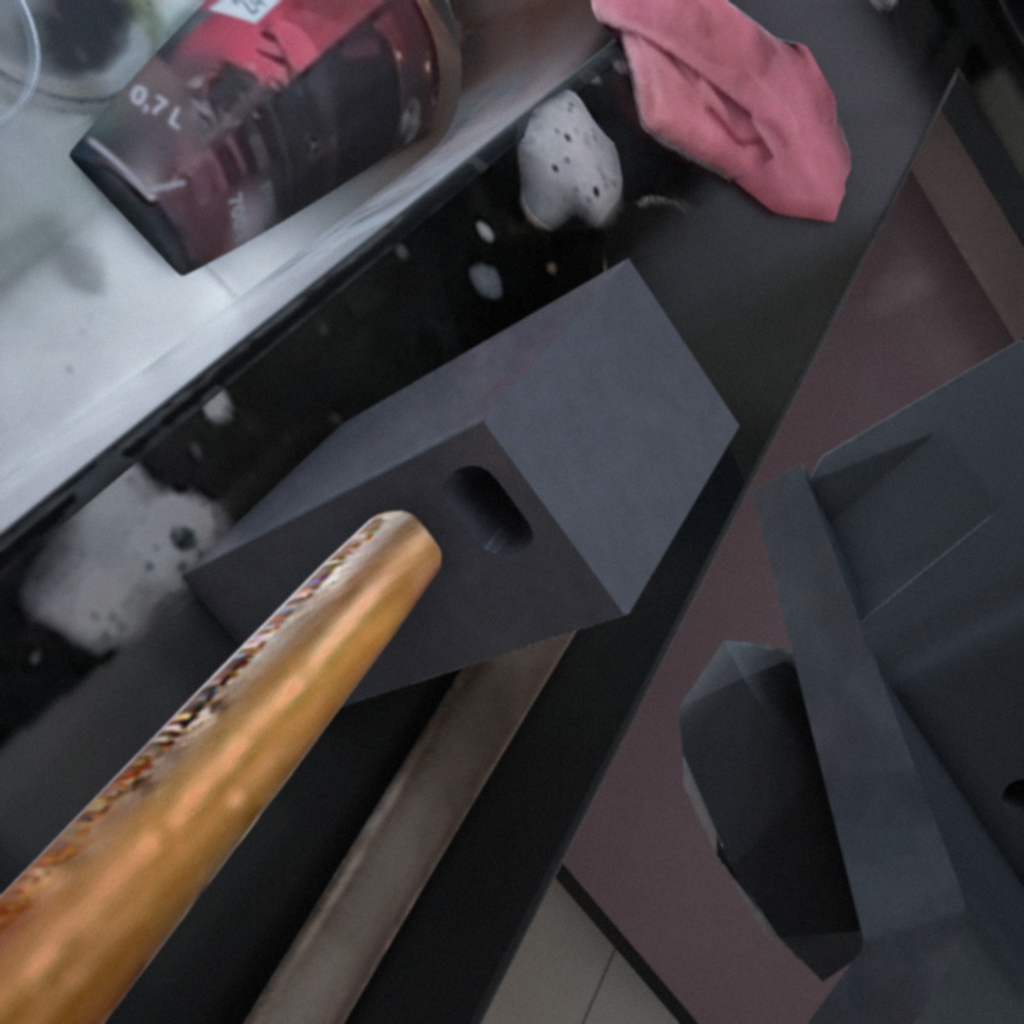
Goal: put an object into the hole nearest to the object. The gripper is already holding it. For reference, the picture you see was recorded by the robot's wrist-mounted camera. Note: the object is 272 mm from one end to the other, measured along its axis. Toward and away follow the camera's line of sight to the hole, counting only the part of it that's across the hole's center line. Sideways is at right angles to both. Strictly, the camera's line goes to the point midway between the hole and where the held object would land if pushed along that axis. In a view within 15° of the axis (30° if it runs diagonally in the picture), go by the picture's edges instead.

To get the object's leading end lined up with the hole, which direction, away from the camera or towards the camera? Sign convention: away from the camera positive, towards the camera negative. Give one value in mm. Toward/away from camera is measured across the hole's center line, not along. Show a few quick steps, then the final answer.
Leading end at (410, 537), hole at (487, 511)
Gap along the axis ≈ 9.5 mm
Pushed straight in, it lands at (443, 499)
Its miss has a component of 18.3 px away from the camera
Scale that way ≈ 5.03 px/mm
Offset = 18.3 / 5.03 = 3.6 mm
Answer: -3.6
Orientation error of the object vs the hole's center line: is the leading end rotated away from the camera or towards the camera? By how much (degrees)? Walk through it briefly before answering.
If it were straight, the object would be seen about 49° from end-on
It's seen about 50° from end-on
Its back end leans 50 - 49 = 1° away from the camera, so its leading end points towards the camera
Answer: towards, 1°
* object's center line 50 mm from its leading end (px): (174, 814)
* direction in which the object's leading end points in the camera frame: [0.44, -0.57, 0.70]
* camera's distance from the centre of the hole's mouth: 16.5 cm
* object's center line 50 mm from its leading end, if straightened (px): (175, 809)
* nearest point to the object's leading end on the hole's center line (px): (455, 551)
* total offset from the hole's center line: 6.8 mm
